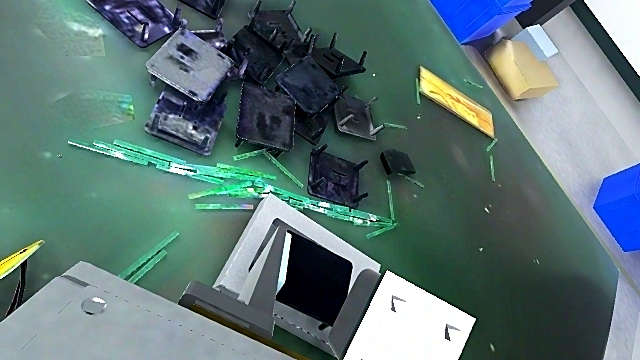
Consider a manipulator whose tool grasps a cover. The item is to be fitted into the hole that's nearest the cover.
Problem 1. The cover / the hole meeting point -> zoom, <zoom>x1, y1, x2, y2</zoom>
<zoom>170, 150, 380, 360</zoom>
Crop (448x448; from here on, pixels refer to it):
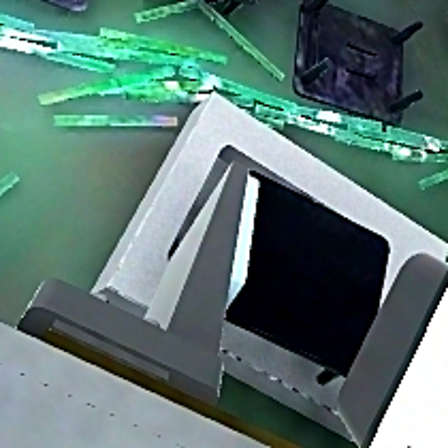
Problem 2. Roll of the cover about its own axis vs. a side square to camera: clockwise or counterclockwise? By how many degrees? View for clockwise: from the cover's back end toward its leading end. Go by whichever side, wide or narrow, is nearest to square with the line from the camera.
23° counterclockwise
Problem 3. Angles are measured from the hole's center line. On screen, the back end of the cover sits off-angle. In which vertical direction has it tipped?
Up
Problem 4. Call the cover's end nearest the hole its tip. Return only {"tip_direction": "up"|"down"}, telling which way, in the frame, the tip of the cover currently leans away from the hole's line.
{"tip_direction": "down"}
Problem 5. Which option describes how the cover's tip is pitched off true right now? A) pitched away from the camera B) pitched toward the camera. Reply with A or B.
B
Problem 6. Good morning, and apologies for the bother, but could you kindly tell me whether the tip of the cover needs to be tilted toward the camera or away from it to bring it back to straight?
Away
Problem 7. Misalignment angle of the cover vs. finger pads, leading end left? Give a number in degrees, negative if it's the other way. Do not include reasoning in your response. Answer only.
-3
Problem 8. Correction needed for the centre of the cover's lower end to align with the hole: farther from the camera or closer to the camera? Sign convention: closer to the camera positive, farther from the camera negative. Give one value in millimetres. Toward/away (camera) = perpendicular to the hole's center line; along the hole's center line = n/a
-8.3
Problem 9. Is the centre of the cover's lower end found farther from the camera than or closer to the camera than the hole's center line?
Closer
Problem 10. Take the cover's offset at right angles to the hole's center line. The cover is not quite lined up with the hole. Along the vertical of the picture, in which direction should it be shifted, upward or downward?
Upward
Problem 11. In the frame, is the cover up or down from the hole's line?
It's down from the line in the frame.
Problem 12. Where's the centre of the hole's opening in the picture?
[266, 240]
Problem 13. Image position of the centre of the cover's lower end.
[272, 297]
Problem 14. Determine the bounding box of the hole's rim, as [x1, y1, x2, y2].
[163, 140, 353, 346]
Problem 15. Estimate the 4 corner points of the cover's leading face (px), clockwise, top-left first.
[224, 214], [351, 278], [326, 387], [181, 318]
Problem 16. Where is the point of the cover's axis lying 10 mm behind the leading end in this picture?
[288, 280]
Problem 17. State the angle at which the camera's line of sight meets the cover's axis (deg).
34
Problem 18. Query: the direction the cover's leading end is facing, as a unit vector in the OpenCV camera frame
[-0.44, 0.62, 0.65]
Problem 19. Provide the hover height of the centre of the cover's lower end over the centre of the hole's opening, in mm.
8.3
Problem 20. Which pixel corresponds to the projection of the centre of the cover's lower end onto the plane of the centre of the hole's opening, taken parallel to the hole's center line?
[258, 301]
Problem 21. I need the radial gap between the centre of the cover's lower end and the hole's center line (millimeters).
16.4
